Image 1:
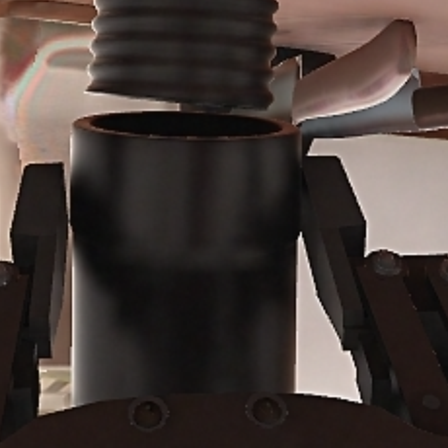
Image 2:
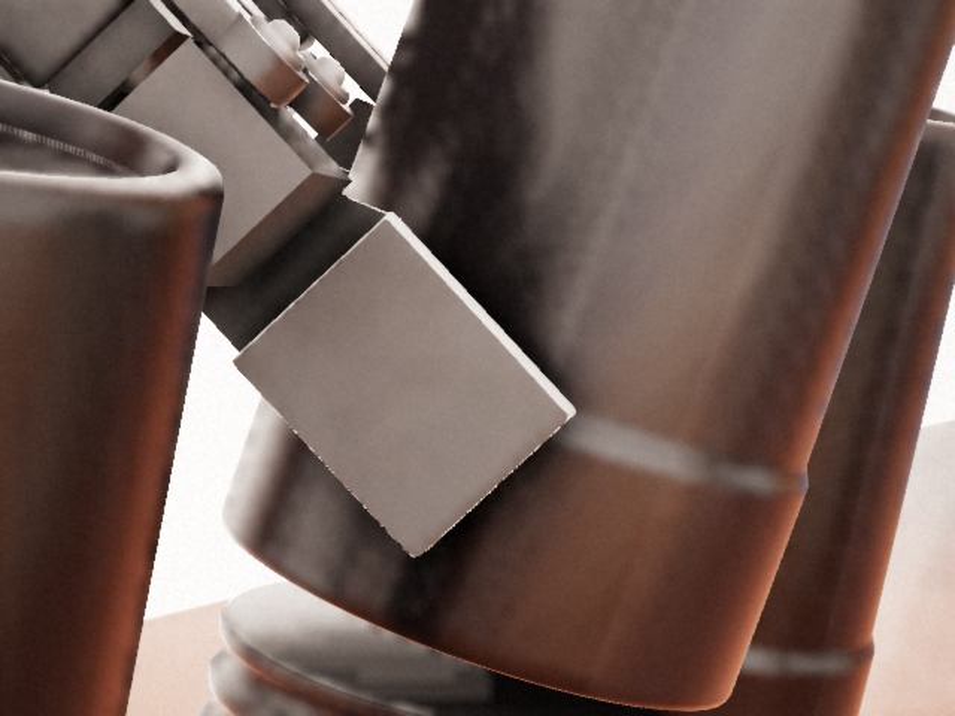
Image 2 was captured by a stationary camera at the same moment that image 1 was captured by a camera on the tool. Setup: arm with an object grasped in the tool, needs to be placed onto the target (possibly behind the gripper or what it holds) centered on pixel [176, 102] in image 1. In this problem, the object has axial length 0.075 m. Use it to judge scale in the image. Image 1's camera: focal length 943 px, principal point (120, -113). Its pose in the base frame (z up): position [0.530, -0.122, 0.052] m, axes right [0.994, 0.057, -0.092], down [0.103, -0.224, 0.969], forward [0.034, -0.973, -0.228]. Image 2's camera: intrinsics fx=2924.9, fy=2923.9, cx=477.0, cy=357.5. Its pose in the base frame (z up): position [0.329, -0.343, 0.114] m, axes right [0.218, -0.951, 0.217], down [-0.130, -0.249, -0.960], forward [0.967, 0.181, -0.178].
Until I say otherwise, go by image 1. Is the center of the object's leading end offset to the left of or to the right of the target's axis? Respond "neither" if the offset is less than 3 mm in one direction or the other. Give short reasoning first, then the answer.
Leading end at (185, 123), target at (176, 102)
Gap along the axis ≈ 3.8 mm
Pushed straight on, it lands at (186, 103)
Its miss has a component of 10.6 px to the right
Scale that way ≈ 5.28 px/mm
Offset = 10.6 / 5.28 = 2.0 mm
Answer: neither

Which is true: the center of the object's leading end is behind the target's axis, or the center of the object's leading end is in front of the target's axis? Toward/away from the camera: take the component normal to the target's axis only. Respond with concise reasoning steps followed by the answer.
Image 1: leading end at (185, 123), target at (176, 102)
Image 2: leading end at (474, 605), target at (439, 650)
Let g be the gap along the axis, d the offset away from image 1's camera, and s the offset to the right in image 1
s ≈ 2.0 mm
In image 1 it looks 3.8 mm out along the axis: 1.0 g + 0.01 d = 3.8
In image 2 it looks 1.9 mm across the axis (right is positive): 1.0 d + 0.06 s = 1.9
Solving: g = 3.8 mm, d = 1.8 mm
Answer: Behind

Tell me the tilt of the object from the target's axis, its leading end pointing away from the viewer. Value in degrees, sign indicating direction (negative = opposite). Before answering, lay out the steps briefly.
If it were straight, the object would be seen about 90° from end-on
It's seen about 97° from end-on
Its rear end leans 97 - 90 = 7° away from the viewer, so its leading end points toward the viewer
Answer: -7

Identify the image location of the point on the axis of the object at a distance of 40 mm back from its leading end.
(183, 344)

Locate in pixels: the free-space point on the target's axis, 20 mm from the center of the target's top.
(167, 212)

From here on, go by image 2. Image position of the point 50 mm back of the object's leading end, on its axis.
(687, 11)

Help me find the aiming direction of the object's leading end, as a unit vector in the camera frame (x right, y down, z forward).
[-0.33, 0.94, 0.12]

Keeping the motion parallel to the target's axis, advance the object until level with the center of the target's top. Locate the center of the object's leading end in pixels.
(464, 649)
